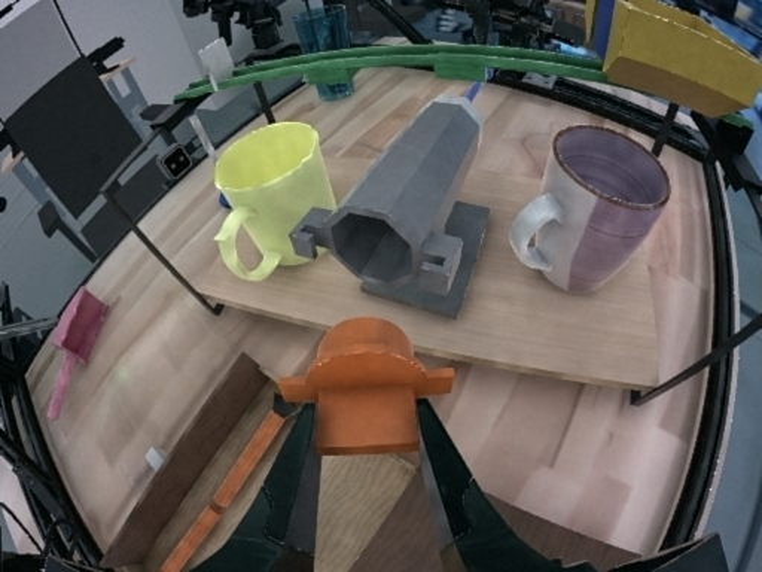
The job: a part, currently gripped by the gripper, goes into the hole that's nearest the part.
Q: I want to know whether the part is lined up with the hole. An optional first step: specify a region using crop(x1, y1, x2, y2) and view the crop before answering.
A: crop(210, 160, 570, 520)
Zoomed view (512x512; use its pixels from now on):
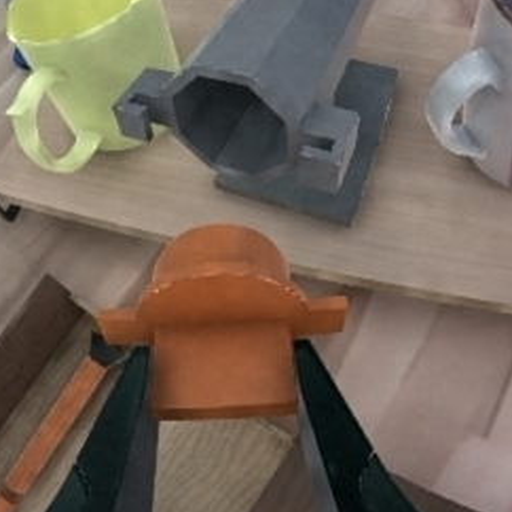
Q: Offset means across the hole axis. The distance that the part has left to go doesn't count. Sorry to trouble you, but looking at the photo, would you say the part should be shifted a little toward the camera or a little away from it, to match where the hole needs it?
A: toward
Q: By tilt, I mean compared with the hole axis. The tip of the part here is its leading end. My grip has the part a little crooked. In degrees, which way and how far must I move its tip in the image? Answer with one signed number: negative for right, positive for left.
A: -19.8°
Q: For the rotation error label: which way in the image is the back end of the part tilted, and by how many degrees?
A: Right, 19.8°
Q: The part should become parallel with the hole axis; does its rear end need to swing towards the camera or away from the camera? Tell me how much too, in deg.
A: 21.5 deg away
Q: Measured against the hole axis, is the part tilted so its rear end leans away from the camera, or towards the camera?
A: towards
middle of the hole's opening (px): [229, 129]
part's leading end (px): [221, 266]
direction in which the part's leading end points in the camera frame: [-0.05, -0.63, 0.78]
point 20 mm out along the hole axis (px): [201, 173]
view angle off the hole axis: 51.0 deg
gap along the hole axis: 40.5 mm
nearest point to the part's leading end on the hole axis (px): [169, 225]
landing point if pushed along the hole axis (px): [272, 168]
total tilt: 28.9 deg
